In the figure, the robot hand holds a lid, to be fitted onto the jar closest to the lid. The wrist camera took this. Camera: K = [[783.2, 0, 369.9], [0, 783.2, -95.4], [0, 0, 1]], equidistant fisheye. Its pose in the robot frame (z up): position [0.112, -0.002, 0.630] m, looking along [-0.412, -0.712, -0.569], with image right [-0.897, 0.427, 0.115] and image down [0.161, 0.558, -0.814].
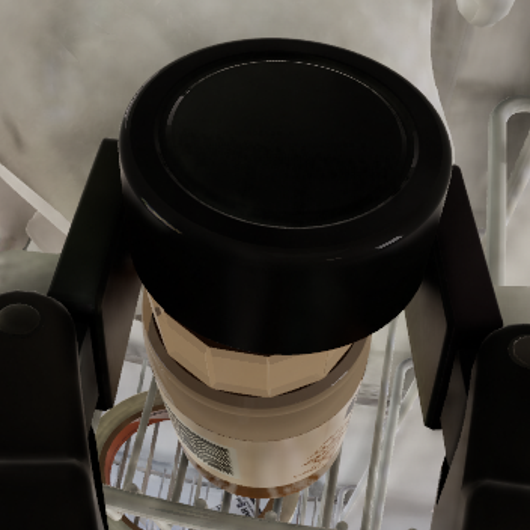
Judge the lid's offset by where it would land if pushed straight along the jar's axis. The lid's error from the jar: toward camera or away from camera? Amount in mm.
Toward camera, 3.7 mm.

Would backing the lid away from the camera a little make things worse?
No

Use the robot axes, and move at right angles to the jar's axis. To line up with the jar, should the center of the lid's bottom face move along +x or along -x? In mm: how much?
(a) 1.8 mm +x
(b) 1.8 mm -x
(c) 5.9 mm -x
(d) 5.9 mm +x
a

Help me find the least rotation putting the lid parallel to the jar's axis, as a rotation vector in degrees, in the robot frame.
[-9, 5, 0]

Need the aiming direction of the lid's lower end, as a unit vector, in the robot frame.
[0.08, 0.16, -0.98]

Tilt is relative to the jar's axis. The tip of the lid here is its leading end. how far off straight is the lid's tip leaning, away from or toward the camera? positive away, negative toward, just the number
-10°

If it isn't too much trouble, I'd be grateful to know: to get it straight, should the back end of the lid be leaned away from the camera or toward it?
Toward

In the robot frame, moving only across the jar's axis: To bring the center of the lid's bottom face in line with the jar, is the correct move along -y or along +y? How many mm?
4.7 mm -y
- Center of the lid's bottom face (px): (279, 231)
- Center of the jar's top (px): (256, 259)
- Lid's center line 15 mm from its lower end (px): (284, 158)
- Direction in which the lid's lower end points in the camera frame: [-0.12, 0.90, 0.41]

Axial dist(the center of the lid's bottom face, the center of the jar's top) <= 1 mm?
No
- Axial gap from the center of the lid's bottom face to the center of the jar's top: 15.9 mm
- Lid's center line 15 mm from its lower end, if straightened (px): (282, 173)
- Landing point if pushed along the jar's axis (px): (276, 279)
